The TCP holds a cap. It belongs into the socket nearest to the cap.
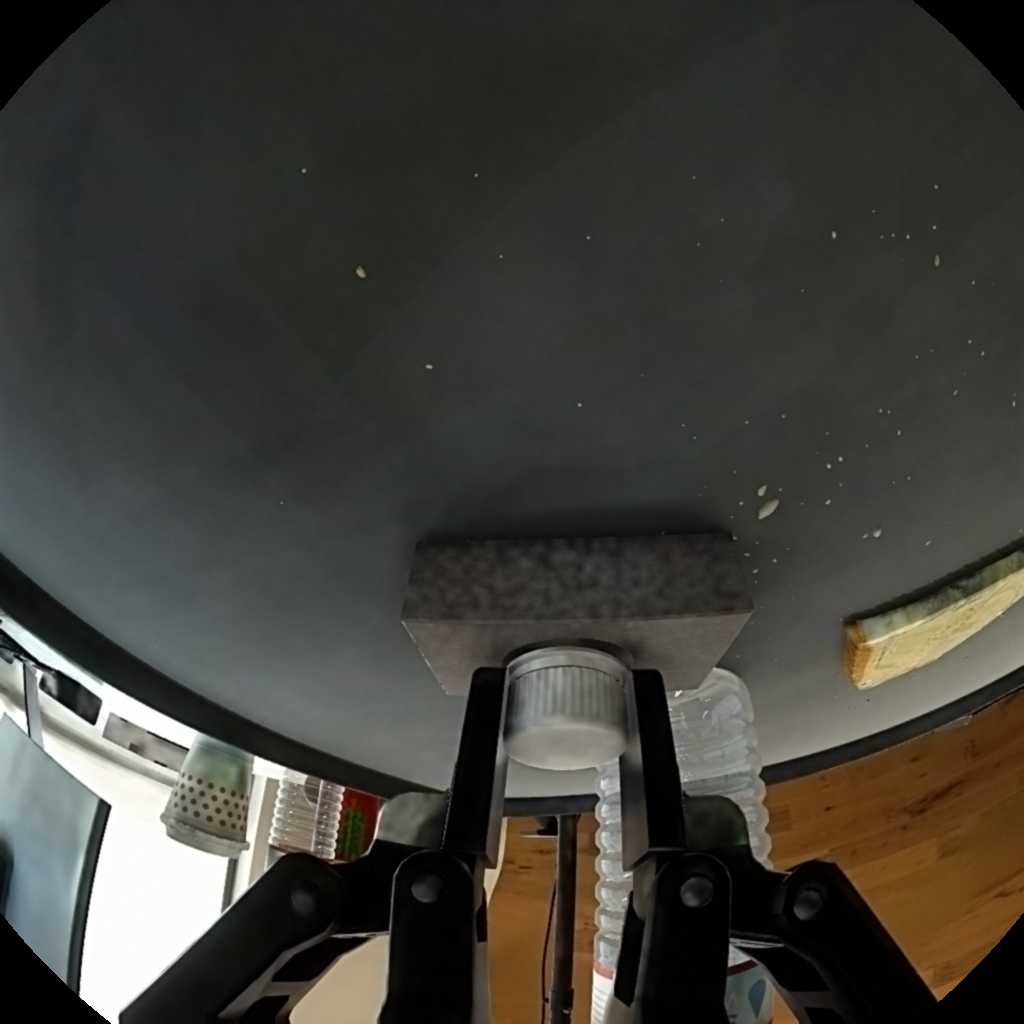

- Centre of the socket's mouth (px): [567, 667]
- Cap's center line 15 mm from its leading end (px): [564, 743]
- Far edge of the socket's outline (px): [567, 689]
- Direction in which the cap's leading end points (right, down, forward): [0.08, -0.60, 0.80]
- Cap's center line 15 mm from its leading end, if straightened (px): [565, 747]
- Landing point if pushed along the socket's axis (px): [565, 668]

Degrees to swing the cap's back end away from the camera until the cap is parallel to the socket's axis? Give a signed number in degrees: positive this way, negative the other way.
11

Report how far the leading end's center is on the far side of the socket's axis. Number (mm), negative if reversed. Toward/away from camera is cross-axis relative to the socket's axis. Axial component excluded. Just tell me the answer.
0.6

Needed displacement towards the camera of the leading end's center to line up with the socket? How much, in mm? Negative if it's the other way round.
0.6
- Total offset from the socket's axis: 0.8 mm
